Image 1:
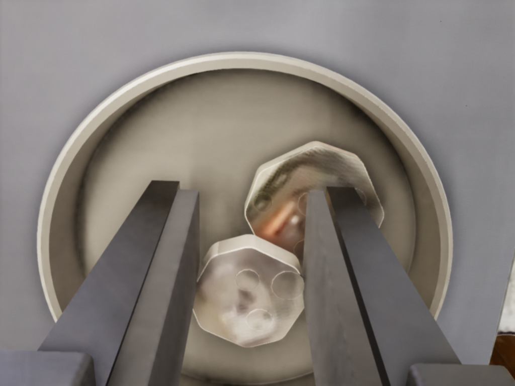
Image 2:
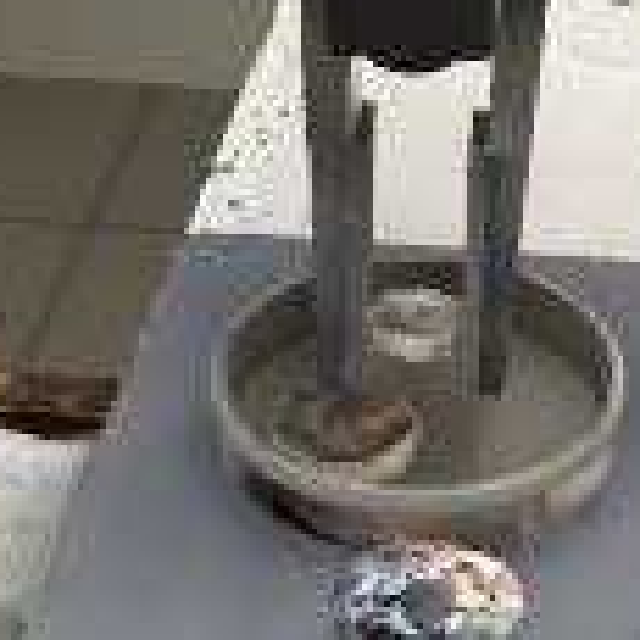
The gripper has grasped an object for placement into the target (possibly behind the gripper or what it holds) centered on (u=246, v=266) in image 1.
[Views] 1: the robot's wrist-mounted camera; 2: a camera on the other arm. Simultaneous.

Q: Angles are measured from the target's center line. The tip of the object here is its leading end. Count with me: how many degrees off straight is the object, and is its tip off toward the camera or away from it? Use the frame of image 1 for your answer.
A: 6 degrees, toward the camera.
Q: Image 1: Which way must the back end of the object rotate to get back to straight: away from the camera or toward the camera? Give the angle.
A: Toward the camera, 6°
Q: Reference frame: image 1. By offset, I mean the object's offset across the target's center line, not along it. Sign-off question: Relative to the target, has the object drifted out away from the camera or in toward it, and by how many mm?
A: Out away from the camera, 0.7 mm
